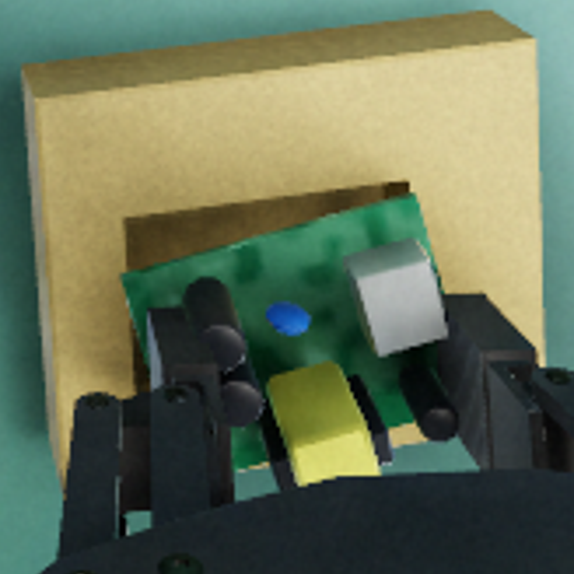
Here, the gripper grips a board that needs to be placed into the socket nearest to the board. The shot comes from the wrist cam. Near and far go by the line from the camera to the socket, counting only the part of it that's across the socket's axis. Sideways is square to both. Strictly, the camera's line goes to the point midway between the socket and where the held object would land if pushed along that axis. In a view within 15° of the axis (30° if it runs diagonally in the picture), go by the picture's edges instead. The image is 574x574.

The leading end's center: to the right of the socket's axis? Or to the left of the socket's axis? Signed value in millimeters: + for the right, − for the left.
+0.4
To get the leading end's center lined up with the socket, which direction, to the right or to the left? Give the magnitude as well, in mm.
0.4 mm left
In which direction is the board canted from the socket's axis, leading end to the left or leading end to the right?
right
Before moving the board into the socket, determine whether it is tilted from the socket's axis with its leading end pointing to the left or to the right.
right
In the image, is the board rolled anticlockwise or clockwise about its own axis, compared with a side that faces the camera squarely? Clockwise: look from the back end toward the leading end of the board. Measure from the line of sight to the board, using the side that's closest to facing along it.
clockwise
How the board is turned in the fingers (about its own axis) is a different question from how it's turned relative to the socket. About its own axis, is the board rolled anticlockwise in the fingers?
yes
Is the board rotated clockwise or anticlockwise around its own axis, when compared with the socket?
anticlockwise
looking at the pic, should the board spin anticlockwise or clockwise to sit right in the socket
clockwise
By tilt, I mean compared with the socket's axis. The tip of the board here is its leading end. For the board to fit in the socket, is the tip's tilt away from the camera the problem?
Yes
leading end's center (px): [296, 337]
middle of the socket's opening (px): [273, 303]
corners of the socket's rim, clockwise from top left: [123, 217], [409, 179], [417, 384], [137, 427]
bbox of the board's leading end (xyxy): [119, 190, 473, 480]
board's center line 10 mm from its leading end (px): [313, 376]
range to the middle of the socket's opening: 22.6 cm
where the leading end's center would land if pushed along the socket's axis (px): [276, 303]
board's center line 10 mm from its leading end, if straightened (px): [321, 377]
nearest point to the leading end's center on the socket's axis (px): [294, 337]
